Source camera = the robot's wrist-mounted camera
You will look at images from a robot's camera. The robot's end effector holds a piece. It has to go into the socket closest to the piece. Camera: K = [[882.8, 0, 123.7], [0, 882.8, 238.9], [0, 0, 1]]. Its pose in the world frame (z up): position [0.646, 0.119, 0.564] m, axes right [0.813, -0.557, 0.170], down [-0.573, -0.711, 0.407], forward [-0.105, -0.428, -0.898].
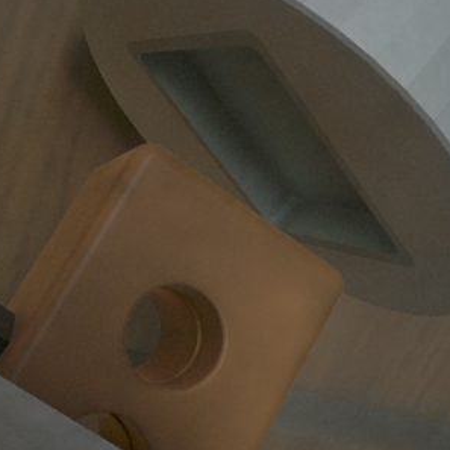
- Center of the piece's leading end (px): [217, 215]
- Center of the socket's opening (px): [264, 151]
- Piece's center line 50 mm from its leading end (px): [103, 410]
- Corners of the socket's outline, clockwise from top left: [135, 53], [253, 43], [403, 256], [272, 228]
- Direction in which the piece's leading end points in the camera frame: [0.51, -0.84, 0.20]
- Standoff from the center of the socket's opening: 15.0 mm
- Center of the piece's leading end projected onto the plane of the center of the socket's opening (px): [258, 168]
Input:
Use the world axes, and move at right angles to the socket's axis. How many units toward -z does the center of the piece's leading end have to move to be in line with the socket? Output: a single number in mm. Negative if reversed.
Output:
-7.1
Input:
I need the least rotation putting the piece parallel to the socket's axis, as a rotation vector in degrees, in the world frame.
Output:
[-4, -3, -9]
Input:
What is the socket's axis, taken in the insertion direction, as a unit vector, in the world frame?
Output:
[0.92, 0.06, -0.39]
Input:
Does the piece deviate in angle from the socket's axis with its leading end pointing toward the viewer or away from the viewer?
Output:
Toward
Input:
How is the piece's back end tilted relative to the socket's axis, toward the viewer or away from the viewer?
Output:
Away
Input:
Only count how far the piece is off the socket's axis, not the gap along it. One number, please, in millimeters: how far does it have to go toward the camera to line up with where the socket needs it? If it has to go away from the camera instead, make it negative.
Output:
+9.6 mm
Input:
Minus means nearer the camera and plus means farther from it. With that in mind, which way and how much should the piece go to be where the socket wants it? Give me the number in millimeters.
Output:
-9.6 mm
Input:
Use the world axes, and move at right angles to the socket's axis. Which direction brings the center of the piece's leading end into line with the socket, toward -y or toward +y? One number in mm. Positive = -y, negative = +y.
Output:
-6.0
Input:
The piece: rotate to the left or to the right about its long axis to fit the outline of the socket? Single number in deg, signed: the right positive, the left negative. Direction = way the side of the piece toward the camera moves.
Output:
16
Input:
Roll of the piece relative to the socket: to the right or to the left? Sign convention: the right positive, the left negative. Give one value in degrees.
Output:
-16
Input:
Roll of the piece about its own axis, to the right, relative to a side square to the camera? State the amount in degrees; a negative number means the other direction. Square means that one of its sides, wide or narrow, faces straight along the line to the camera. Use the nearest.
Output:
17
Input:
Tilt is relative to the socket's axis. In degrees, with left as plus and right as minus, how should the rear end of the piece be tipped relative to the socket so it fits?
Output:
+10°
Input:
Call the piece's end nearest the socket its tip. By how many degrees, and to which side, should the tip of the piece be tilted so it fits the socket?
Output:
10° to the right
